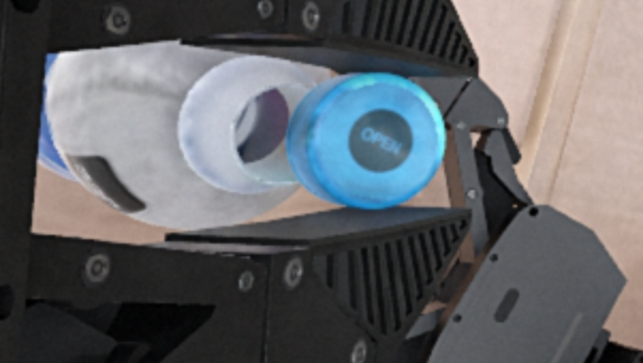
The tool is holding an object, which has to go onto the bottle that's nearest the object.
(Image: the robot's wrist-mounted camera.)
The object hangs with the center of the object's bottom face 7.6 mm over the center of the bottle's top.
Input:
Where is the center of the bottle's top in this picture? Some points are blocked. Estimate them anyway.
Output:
[285, 133]

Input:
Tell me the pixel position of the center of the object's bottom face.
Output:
[356, 139]

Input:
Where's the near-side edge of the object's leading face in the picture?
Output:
[288, 120]

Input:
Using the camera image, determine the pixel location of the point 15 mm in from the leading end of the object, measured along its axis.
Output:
[378, 140]

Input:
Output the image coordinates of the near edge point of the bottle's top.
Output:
[229, 117]

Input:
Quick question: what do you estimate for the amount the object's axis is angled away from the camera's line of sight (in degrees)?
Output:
17°

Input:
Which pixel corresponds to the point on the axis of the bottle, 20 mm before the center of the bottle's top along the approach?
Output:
[325, 145]

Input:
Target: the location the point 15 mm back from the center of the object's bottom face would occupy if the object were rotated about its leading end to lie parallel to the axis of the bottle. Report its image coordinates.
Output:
[389, 148]

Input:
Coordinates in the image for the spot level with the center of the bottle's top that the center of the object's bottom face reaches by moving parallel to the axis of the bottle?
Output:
[341, 135]

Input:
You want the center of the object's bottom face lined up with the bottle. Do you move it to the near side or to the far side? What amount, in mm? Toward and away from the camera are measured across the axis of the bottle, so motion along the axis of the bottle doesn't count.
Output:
near side, 12.8 mm

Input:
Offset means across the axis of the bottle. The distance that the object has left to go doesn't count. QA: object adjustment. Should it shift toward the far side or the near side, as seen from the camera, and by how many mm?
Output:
Near side, 12.8 mm

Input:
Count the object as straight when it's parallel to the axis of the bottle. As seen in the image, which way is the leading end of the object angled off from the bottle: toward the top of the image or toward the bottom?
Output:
bottom

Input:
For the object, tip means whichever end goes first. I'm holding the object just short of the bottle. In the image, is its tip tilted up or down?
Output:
Down

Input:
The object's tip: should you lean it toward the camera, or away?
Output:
toward

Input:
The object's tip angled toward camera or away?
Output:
away
